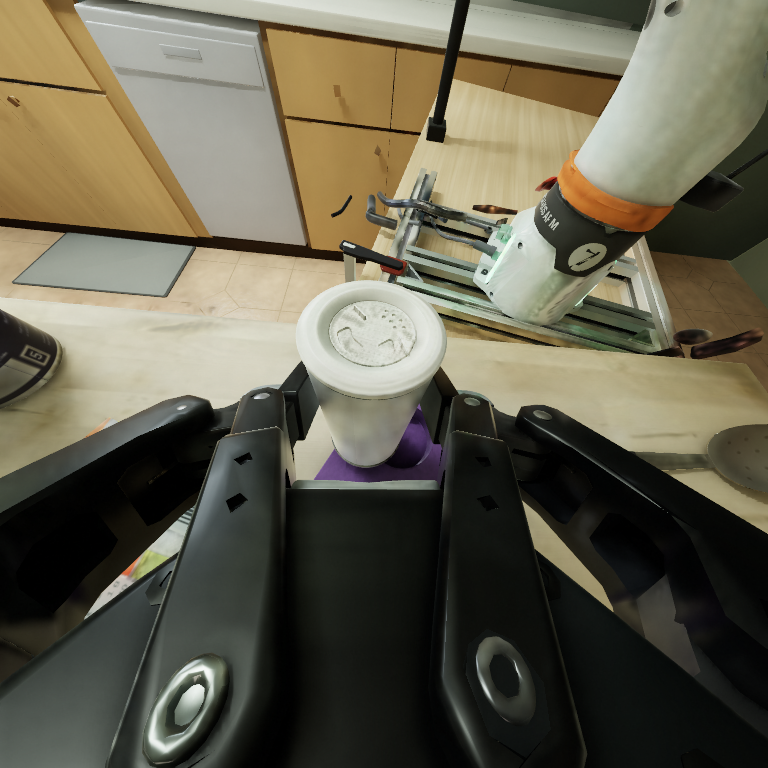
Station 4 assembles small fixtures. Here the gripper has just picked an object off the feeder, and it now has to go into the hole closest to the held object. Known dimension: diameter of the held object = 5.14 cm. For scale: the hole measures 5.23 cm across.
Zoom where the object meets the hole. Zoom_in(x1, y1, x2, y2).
zoom_in(290, 270, 540, 520)
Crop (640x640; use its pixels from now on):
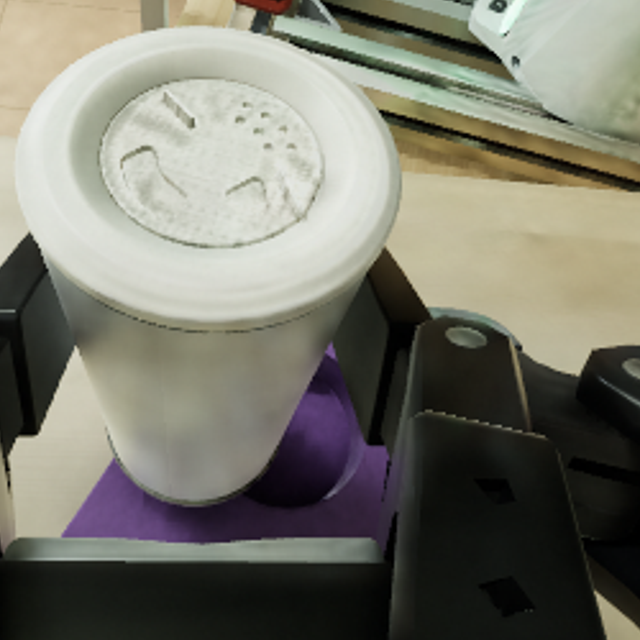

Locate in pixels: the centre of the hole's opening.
(284, 418)

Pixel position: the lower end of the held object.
(196, 413)

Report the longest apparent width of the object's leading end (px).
178 px

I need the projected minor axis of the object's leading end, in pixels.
172 px

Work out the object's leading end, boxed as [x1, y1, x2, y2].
[106, 334, 284, 506]

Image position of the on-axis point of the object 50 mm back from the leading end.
(201, 340)

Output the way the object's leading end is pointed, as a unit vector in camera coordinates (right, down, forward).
[-0.09, 0.50, 0.86]

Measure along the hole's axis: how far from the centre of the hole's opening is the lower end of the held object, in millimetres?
Unclear at this size: roughly 0 to 17 mm. A closer look would help.

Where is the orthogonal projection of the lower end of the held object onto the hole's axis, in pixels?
(290, 411)

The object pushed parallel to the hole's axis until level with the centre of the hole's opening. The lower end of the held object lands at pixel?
(195, 421)

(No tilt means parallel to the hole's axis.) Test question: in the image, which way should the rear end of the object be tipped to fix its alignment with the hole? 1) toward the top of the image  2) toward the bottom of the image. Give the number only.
2

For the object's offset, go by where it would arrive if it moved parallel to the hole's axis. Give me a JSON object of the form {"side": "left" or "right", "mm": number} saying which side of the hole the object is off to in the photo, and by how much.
{"side": "left", "mm": 27.6}

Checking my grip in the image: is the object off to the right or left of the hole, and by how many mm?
Left, 27.6 mm
